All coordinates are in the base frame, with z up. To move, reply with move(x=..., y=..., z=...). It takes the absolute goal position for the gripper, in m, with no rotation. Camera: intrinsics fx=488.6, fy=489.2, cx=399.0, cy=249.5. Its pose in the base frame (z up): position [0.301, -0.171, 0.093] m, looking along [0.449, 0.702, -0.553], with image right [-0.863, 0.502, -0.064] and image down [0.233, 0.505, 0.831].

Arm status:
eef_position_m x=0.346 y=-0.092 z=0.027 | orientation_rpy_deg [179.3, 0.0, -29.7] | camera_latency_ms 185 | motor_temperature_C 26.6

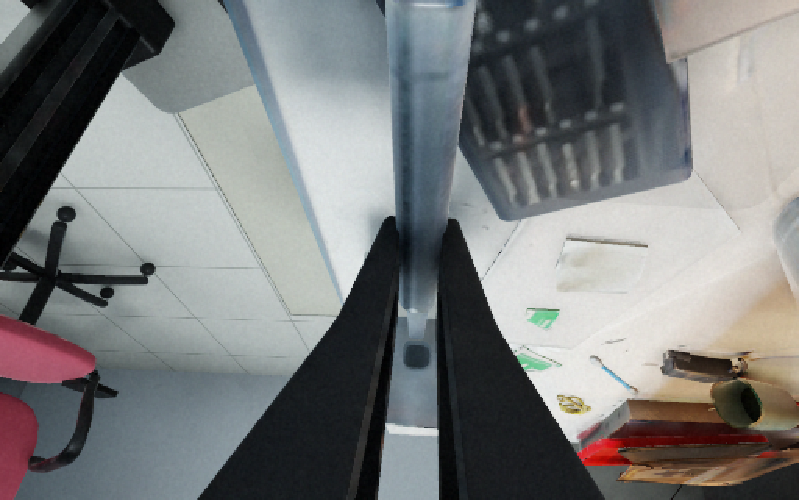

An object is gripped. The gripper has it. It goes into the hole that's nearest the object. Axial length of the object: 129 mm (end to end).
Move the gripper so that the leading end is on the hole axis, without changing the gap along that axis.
move(x=0.347, y=-0.091, z=0.033)
